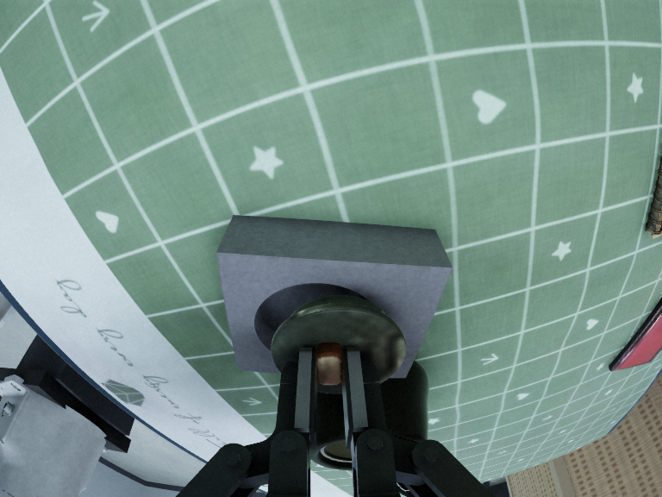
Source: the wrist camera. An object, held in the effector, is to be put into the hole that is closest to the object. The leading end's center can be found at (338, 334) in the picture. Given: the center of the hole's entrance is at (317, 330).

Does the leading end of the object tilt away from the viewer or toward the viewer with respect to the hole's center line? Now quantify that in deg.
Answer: Away, 3 degrees
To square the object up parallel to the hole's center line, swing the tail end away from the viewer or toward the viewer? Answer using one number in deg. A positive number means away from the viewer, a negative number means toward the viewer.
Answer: 3
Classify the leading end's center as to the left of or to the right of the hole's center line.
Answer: Right
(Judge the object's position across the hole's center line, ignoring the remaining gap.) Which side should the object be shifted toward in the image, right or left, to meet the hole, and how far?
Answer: Left, 9.7 mm
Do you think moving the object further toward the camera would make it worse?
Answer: Yes
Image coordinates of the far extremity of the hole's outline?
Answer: (318, 365)
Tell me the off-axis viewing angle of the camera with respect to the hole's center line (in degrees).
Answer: 50 degrees
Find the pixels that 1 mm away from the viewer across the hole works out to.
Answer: 1.3
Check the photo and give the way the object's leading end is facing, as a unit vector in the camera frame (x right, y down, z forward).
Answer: [0.00, -0.54, 0.84]
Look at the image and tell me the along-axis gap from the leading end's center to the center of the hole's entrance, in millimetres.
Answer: 3.5 mm
